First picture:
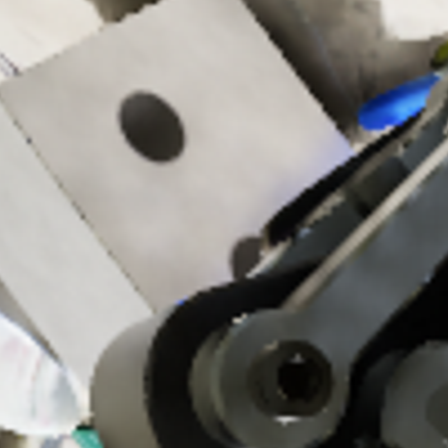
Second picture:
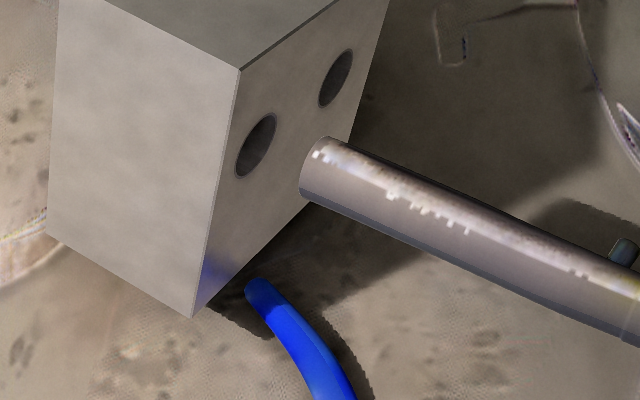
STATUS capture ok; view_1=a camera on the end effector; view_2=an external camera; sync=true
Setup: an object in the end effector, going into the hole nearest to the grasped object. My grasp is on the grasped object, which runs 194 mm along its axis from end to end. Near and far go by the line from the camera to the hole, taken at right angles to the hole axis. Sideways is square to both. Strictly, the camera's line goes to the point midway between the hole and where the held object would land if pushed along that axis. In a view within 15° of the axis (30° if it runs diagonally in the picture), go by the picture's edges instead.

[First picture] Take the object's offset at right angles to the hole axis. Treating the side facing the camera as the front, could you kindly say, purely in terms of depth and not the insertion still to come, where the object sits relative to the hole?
In front of it
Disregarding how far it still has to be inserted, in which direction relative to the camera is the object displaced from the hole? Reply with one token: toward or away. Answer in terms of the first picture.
toward
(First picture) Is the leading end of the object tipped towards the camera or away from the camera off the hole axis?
away
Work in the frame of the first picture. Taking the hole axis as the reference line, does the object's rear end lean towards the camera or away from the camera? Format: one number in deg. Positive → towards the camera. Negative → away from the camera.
5
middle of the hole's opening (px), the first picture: (262, 272)
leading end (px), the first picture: (291, 250)
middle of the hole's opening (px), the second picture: (256, 146)
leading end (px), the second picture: (313, 166)
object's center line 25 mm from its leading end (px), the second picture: (398, 202)
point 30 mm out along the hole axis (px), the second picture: (351, 197)
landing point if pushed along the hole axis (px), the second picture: (259, 137)
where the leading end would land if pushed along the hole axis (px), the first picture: (254, 275)
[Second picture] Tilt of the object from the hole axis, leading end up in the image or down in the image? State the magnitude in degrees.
4° down
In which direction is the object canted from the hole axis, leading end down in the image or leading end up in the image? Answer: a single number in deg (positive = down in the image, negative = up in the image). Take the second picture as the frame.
4
